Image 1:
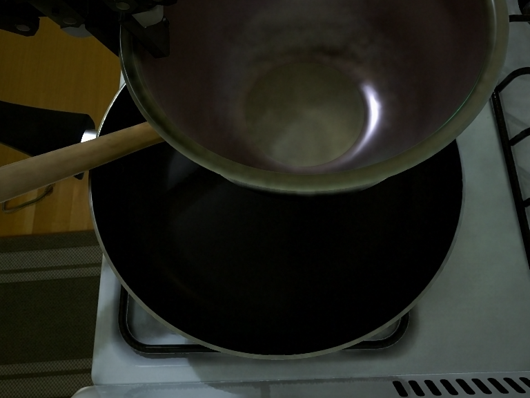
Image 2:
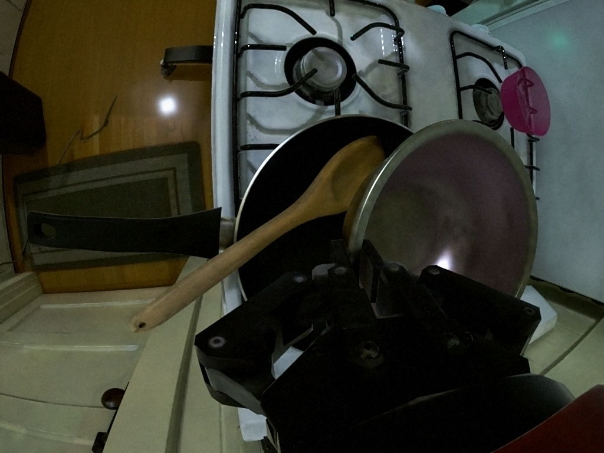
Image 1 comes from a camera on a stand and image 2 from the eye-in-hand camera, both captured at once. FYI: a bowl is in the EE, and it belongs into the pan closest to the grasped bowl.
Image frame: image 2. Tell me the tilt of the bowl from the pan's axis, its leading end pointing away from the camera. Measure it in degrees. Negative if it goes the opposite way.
3

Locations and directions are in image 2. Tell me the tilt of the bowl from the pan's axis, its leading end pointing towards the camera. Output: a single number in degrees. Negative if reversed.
-3

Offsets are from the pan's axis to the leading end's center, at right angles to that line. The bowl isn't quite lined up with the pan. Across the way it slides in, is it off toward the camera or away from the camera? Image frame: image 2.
away

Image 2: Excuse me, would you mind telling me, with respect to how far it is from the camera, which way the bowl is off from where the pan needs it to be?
Too far from the camera
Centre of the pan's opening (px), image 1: [276, 161]
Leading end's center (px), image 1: [303, 113]
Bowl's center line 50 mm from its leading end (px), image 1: [305, 64]
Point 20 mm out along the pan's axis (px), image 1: [276, 148]
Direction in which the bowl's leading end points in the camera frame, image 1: [0.07, 0.34, 0.94]
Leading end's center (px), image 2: [402, 233]
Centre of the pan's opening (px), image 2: [368, 246]
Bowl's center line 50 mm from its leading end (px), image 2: [434, 244]
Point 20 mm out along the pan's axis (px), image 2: [377, 251]
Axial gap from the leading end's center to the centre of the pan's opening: 34 mm
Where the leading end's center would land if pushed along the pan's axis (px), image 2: [384, 227]
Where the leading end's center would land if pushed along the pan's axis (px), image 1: [300, 137]
